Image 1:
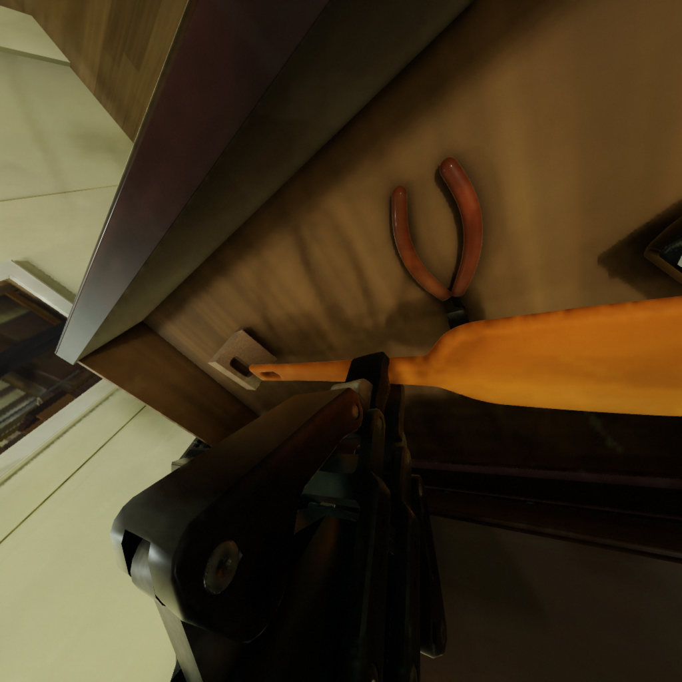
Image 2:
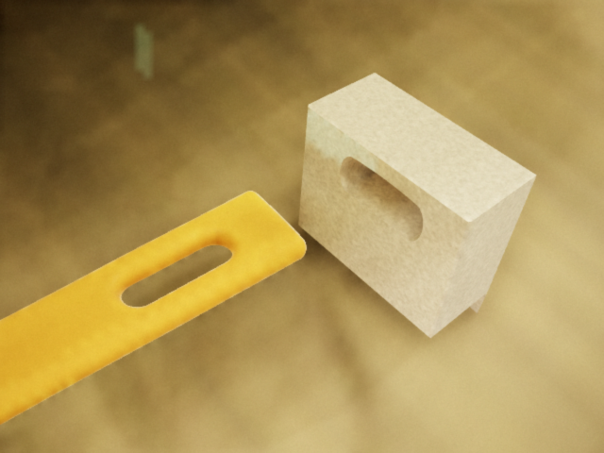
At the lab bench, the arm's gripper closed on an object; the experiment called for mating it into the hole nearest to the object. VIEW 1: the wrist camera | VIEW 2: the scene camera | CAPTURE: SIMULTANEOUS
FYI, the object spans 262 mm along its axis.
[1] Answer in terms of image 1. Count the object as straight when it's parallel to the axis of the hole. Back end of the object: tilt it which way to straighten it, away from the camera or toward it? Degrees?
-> Toward the camera, 4°

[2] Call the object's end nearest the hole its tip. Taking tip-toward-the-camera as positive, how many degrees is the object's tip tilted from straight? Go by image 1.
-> 4 degrees

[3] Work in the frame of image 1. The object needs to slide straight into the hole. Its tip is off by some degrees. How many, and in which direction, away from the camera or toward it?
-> 4 degrees, toward the camera.

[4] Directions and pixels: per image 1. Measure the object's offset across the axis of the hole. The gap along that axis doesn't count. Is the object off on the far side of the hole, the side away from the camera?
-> Yes

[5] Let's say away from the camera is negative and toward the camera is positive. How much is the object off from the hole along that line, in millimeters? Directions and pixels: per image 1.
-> -4.1 mm

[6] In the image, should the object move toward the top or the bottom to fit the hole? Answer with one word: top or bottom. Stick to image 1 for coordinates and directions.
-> top
